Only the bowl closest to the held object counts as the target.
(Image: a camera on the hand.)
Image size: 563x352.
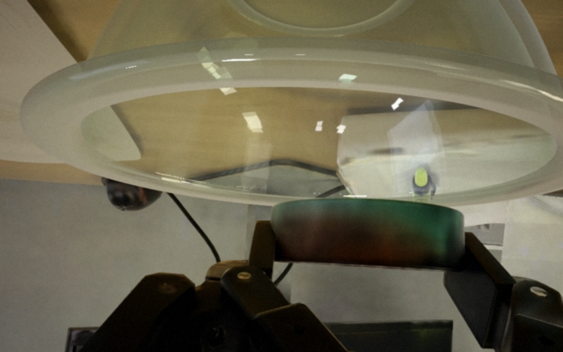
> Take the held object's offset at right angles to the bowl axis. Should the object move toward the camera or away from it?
toward

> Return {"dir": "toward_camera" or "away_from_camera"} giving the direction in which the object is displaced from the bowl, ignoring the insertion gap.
{"dir": "away_from_camera"}

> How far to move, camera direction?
7 mm toward the camera.

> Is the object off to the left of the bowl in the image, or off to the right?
It's off to the right.

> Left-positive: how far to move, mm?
20 mm
